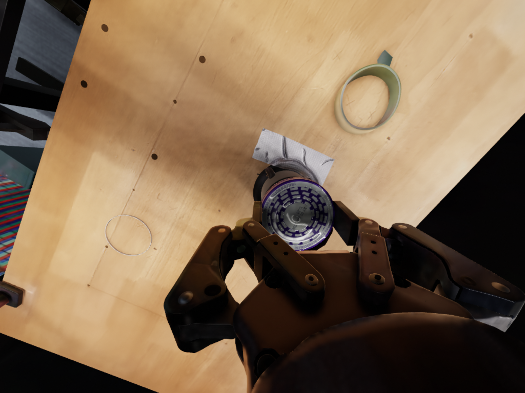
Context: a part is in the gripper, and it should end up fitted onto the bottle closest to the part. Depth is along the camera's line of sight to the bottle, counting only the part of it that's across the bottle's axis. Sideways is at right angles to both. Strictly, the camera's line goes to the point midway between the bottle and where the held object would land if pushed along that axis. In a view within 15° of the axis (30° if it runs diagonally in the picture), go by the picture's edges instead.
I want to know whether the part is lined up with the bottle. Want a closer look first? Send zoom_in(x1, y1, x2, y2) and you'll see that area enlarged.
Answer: zoom_in(200, 130, 360, 290)
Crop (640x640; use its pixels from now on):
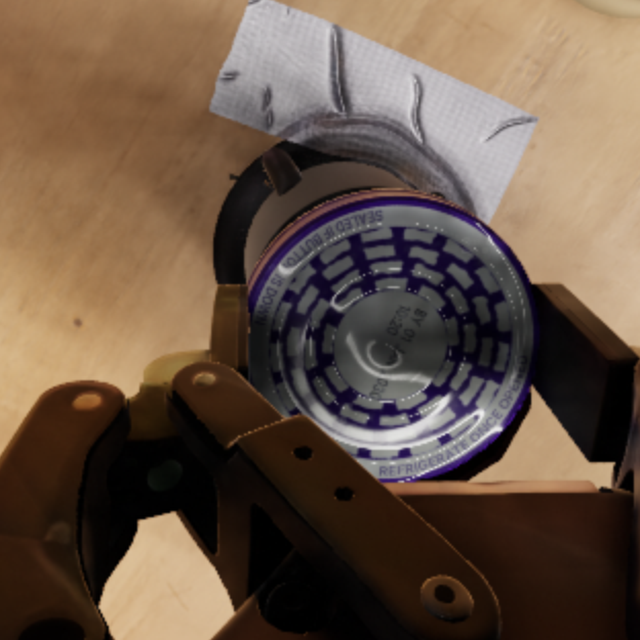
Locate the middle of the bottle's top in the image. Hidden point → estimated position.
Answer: (410, 393)
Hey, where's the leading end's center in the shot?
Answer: (383, 335)
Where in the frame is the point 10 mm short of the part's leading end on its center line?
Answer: (392, 349)
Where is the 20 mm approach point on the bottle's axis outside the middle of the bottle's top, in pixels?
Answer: (431, 433)
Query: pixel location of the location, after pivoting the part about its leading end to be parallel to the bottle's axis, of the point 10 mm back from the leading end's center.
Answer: (392, 352)
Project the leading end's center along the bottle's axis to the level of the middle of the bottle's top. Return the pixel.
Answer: (377, 322)
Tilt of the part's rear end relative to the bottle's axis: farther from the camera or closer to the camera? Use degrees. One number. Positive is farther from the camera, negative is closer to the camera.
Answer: -4
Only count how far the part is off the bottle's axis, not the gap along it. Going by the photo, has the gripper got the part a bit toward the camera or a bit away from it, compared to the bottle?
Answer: A bit toward the camera, 20.9 mm.
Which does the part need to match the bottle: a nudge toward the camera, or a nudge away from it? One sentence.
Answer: It needs a nudge away from the camera.
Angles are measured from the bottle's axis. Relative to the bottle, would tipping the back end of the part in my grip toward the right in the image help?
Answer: No
